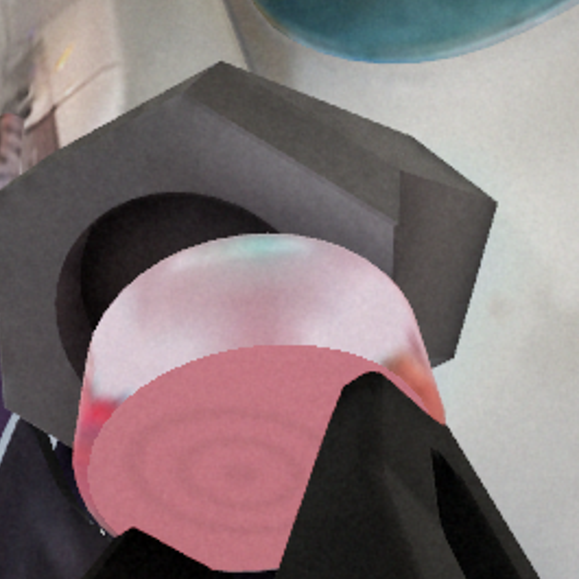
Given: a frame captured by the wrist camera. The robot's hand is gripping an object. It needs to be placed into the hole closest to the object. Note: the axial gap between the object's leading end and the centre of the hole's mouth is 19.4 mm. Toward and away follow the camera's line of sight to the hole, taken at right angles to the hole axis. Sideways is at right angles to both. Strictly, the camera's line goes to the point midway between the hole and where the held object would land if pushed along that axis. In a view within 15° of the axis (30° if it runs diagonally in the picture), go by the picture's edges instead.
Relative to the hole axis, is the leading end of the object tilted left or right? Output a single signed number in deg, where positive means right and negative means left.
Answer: -19.0
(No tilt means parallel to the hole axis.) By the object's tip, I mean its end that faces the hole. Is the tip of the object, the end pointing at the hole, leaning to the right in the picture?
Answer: No
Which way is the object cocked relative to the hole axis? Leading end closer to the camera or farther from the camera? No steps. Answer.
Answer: closer
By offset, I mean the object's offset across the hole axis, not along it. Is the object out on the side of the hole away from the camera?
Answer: No
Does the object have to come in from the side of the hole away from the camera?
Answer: No
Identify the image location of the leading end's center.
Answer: (256,356)
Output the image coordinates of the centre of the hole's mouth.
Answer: (187,322)
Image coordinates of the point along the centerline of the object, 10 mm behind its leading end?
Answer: (261,414)
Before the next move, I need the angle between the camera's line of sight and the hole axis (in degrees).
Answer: 33.3
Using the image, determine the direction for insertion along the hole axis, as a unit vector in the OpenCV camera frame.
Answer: [0.13, -0.22, 0.97]
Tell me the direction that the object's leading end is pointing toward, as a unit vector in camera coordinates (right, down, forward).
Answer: [-0.12, -0.48, 0.87]
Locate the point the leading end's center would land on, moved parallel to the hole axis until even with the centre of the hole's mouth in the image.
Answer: (277,292)
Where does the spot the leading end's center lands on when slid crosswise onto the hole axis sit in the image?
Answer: (152,389)
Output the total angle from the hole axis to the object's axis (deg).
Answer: 21.4
